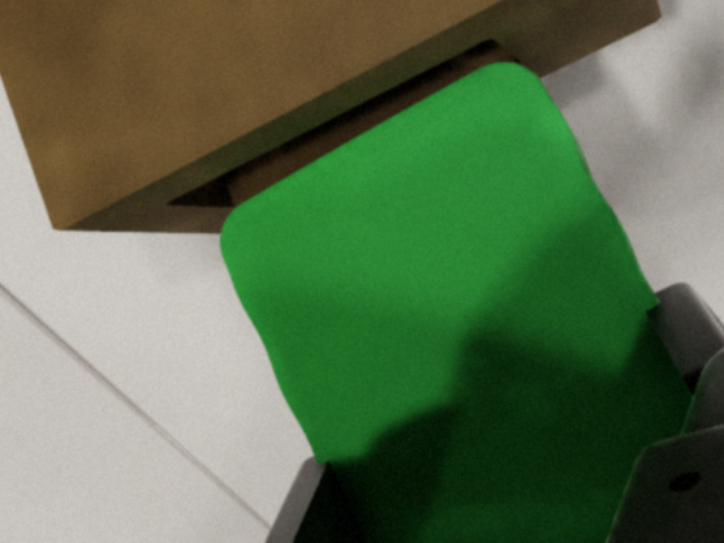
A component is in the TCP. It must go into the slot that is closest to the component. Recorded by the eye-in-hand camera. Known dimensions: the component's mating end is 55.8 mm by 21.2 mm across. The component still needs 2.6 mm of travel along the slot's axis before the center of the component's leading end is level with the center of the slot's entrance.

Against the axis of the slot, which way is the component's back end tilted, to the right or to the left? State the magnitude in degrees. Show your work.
Leading end at (372,144)
50 mm back along its center line: (519,435)
If it were straight, that would be at (494,445)
The difference has a component of 26.0 px to the right
At about 6.68 px/mm, that's 26.0 / 6.68 = 3.9 mm
Its back end leans asin(3.9 / 50) = 4° that way, so its leading end points to the left
So: 4 deg right
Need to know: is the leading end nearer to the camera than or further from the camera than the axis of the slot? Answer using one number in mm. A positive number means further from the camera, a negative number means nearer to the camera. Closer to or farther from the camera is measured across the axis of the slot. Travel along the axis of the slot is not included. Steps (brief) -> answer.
Leading end at (372,144), slot at (344,134)
Gap along the axis ≈ 2.6 mm
Pushed straight in, it lands at (366,130)
Its miss has a component of 4.4 px further from the camera
Scale that way ≈ 1.57 px/mm
Offset = 4.4 / 1.57 = 2.8 mm
So: +2.8
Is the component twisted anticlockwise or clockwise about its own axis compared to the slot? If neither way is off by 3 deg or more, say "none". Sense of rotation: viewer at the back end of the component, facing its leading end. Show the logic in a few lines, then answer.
Across its leading end, its midline runs from (245,217) to (510,67)
Matched to the slot, that would run from (250,217) to (508,64)
So it's rolled about 5° clockwise
So: Clockwise
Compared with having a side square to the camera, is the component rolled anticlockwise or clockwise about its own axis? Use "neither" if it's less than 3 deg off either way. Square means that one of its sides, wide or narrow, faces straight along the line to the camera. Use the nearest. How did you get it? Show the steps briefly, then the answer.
Across its leading end, its midline runs from (245,217) to (510,67)
Square to the camera, that would run from (236,214) to (511,74)
So it's rolled about 10° anticlockwise
So: Anticlockwise
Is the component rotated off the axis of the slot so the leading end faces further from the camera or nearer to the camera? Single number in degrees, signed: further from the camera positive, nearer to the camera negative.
+1
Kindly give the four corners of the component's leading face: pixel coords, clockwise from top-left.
(219,212), (501,50), (519,80), (269,220)
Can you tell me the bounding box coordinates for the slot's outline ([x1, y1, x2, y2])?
[164, 36, 523, 209]
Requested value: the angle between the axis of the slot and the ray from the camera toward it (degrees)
76
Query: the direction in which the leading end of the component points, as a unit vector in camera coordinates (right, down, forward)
[-0.43, -0.88, 0.18]
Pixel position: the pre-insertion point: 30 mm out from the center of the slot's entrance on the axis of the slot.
(416,312)
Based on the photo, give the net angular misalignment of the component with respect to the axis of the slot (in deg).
5
